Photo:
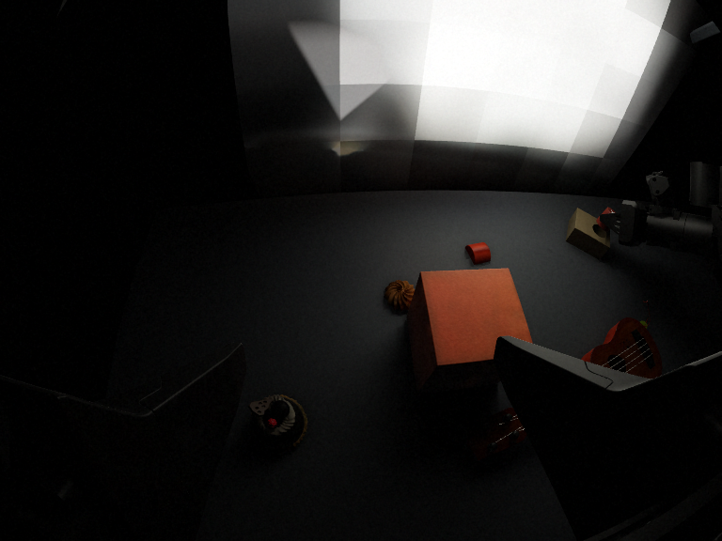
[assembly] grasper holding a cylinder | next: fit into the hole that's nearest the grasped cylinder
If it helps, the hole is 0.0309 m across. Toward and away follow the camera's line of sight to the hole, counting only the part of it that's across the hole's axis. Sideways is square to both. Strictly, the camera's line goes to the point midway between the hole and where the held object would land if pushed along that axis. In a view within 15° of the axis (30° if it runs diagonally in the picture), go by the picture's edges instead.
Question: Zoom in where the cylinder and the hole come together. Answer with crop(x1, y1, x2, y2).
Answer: crop(550, 190, 650, 290)
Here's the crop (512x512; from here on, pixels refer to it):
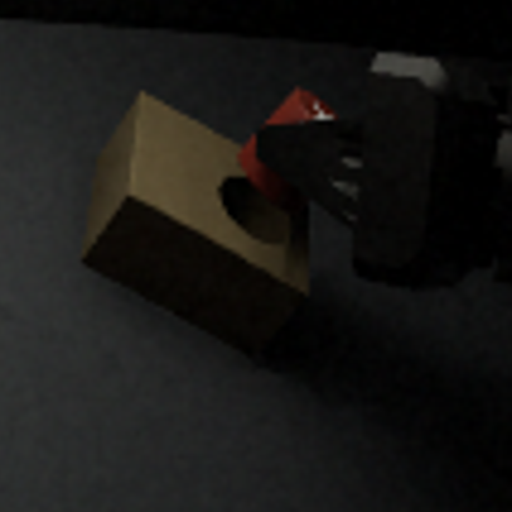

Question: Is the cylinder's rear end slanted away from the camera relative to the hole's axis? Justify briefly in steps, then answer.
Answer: If it were straight, the cylinder would be seen about 58° from end-on
It's seen about 72° from end-on
Its rear end leans 72 - 58 = 14° away from the camera, so its bottom points toward the camera
Final answer: Yes
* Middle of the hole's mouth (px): (255, 209)
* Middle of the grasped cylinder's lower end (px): (267, 183)
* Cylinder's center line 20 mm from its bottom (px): (304, 143)
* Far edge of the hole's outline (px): (269, 191)
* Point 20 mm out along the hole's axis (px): (284, 170)
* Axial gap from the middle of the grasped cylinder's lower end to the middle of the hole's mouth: 10.6 mm
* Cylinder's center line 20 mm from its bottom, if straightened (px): (296, 143)
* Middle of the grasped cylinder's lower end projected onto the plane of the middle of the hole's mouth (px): (252, 204)
